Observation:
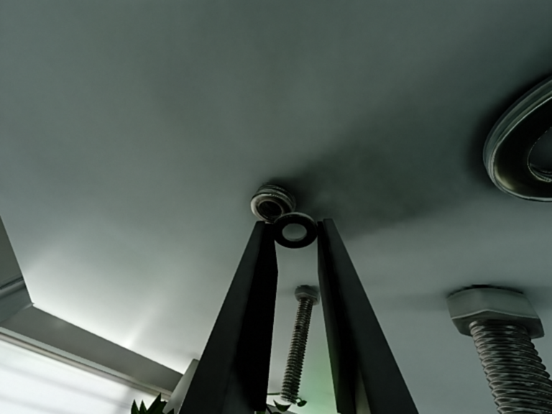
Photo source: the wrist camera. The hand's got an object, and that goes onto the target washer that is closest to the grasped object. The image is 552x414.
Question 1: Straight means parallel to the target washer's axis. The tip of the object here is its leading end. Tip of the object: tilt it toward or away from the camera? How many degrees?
Toward, 10.0°
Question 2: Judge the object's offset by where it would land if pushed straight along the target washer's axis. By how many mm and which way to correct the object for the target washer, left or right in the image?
13 mm left
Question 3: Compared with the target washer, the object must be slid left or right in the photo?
Left
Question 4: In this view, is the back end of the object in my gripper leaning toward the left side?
No
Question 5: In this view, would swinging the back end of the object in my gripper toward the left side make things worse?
No
